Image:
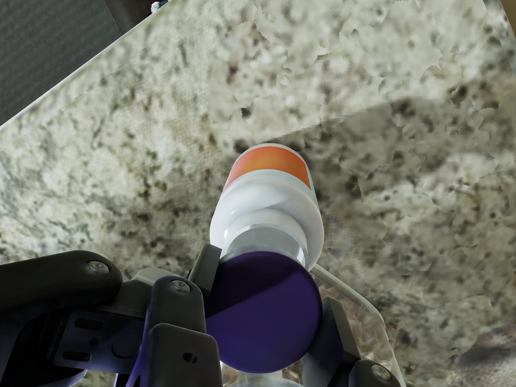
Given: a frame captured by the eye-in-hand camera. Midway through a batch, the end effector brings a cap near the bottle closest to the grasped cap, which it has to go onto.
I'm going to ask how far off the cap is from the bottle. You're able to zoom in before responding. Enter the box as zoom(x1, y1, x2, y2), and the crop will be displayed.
zoom(150, 187, 350, 387)
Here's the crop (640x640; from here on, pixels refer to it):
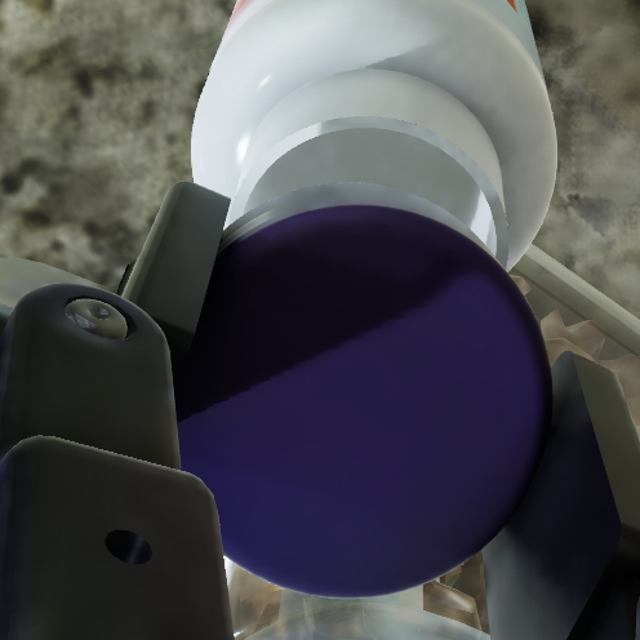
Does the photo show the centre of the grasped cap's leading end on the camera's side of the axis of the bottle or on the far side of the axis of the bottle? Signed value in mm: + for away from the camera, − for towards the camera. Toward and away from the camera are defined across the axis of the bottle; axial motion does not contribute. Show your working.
Leading end at (345, 361), bottle at (367, 245)
Gap along the axis ≈ 17.0 mm
Pushed straight on, it lands at (352, 280)
Its miss has a component of 36.0 px away from the camera
Scale that way ≈ 7.25 px/mm
Offset = 36.0 / 7.25 = 5.0 mm
Final answer: 5.0
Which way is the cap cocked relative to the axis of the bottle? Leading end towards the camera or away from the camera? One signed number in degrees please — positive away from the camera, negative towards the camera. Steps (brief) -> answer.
Leading end at (345, 361)
10 mm back along its center line: (352, 393)
If it were straight, that would be at (340, 417)
The difference has a component of 22.8 px towards the camera
At about 8.25 px/mm, that's 22.8 / 8.25 = 2.8 mm
Its rear end leans asin(2.8 / 10) = 16° that way, so its leading end points away from the camera
Final answer: 16
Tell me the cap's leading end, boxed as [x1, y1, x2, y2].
[163, 182, 523, 537]
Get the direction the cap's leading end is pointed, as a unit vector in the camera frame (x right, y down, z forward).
[-0.08, -0.07, 0.99]
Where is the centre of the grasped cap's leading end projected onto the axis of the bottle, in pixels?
(361, 323)
